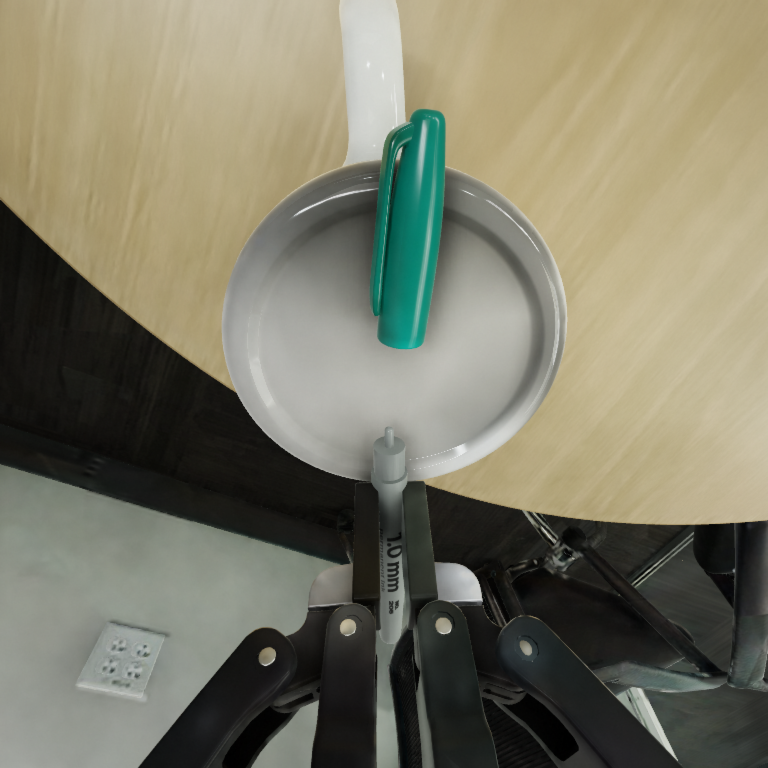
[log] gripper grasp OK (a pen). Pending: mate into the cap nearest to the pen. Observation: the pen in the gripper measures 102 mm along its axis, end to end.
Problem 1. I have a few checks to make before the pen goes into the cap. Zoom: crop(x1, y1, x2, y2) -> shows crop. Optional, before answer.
crop(300, 310, 550, 560)
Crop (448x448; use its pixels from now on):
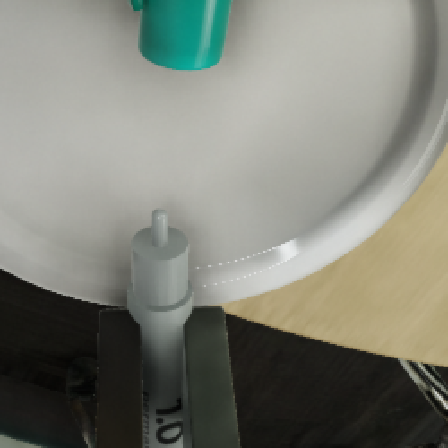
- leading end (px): (159, 209)
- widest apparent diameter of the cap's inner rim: 75 px
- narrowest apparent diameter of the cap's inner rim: 31 px
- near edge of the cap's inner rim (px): (177, 68)
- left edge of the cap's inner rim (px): (142, 47)
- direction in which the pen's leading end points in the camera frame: [-0.01, -0.87, -0.50]
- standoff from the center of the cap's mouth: 28.2 mm
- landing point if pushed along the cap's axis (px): (178, 51)
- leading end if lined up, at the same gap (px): (160, 209)
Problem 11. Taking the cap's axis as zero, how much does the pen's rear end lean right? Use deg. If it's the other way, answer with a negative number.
6
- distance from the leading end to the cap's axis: 0.2 mm
